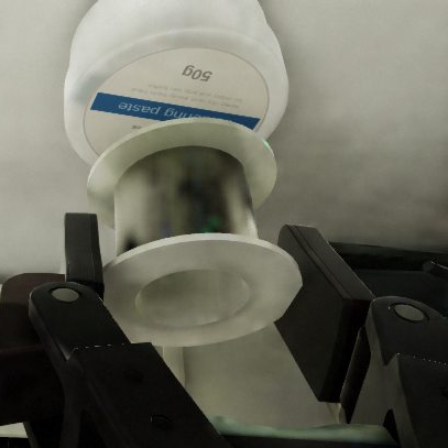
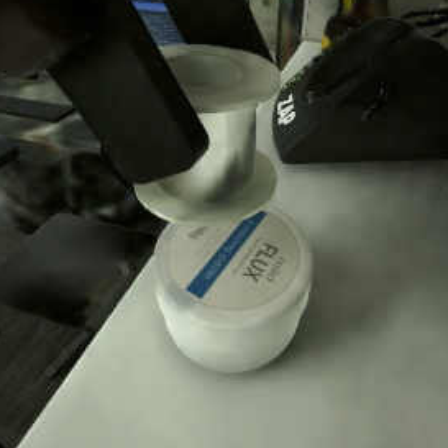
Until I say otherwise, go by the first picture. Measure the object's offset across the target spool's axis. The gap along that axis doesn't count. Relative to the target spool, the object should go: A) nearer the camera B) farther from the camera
B
